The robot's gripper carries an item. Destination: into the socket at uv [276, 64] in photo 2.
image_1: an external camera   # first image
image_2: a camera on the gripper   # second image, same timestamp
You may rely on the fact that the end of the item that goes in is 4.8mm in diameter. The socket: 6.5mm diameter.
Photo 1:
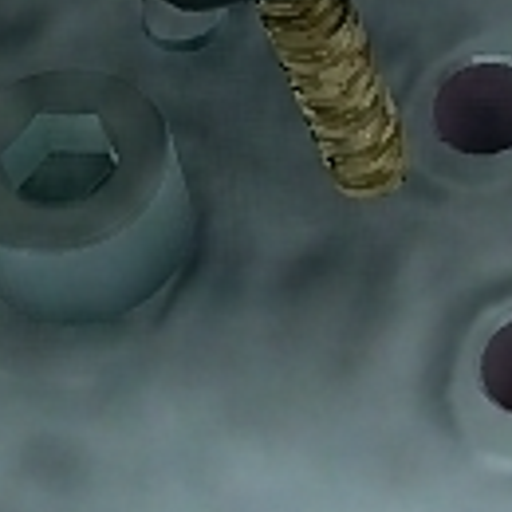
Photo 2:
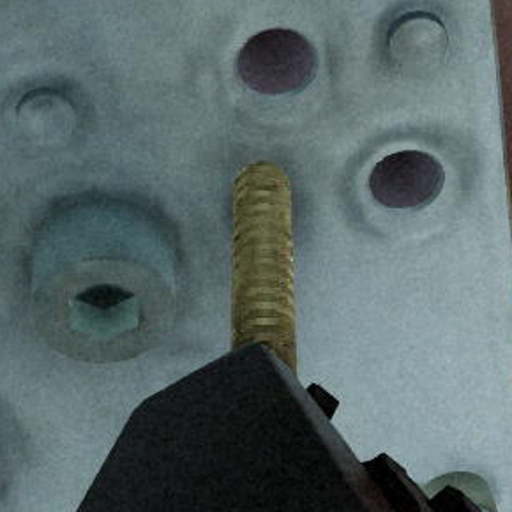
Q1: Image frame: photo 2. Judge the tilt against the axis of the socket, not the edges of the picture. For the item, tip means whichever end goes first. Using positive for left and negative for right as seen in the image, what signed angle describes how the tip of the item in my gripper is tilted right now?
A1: -6°
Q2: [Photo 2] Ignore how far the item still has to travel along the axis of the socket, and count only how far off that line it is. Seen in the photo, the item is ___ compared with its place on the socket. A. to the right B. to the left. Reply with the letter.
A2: B
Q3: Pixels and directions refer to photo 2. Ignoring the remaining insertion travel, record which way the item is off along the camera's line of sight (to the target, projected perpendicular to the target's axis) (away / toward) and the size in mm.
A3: Away, 9 mm
